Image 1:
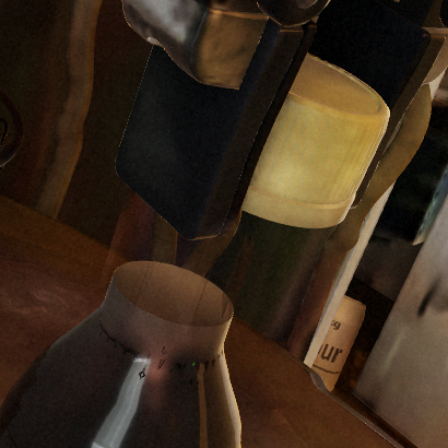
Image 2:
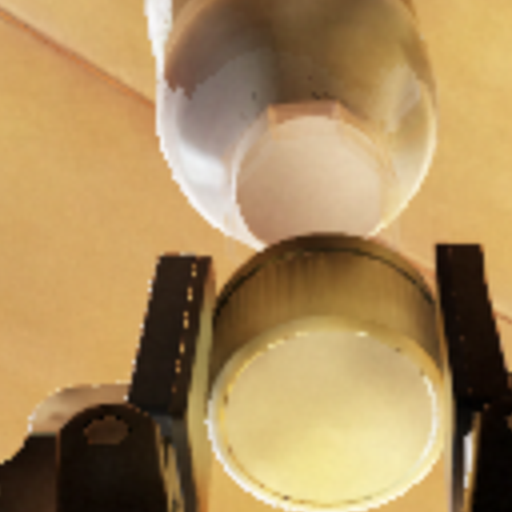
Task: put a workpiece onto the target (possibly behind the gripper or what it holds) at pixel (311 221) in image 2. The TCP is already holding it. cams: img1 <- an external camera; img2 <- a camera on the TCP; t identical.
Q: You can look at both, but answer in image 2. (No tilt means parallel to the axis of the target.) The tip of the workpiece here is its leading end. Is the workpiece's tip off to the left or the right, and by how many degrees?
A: The right, 3.5°
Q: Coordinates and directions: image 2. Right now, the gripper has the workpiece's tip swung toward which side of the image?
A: Right
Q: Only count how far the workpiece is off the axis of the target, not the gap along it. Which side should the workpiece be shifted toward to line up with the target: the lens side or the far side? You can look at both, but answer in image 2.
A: the lens side
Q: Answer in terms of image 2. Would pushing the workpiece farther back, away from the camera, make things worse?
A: Yes
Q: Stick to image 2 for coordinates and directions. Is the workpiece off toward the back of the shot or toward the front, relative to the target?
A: Toward the back
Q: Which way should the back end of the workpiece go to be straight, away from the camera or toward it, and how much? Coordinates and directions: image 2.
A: Toward the camera, 3.7 degrees.
